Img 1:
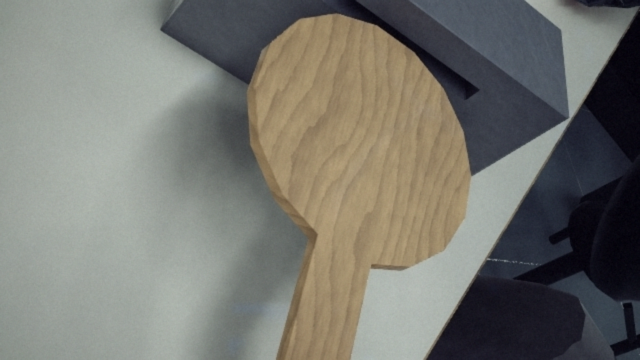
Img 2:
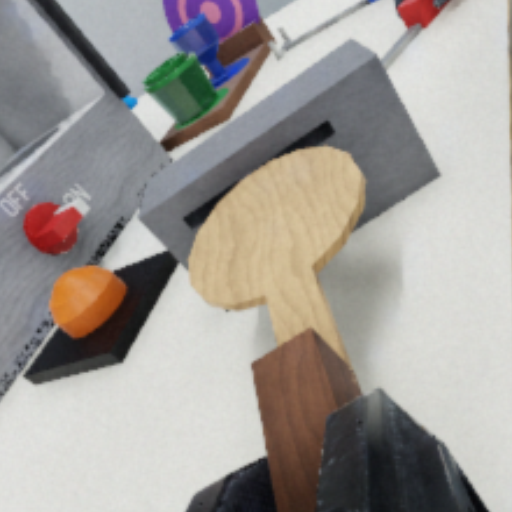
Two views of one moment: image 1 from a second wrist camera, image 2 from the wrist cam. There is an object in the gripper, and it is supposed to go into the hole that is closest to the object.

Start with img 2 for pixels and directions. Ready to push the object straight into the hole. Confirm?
No. Tilt the object's back end 2° to the left and 7° toward the viewer, pivoting on its leading end. Shift the object 2.5 mm away from the viewer. Then guide it straight in.
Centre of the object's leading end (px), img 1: (391, 41)
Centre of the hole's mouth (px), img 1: (384, 32)
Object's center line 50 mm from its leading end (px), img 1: (355, 189)
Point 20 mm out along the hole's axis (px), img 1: (378, 81)
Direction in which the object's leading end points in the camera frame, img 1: [0.22, -0.82, 0.53]
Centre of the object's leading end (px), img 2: (257, 174)
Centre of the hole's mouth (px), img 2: (257, 176)
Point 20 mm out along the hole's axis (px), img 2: (262, 196)
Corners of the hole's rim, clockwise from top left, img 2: (181, 218), (327, 119), (336, 132), (191, 229)
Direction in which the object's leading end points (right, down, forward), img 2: [-0.22, -0.58, 0.78]
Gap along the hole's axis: 4.7 mm
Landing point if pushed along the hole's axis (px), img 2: (256, 170)
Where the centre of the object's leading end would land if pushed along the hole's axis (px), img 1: (392, 30)
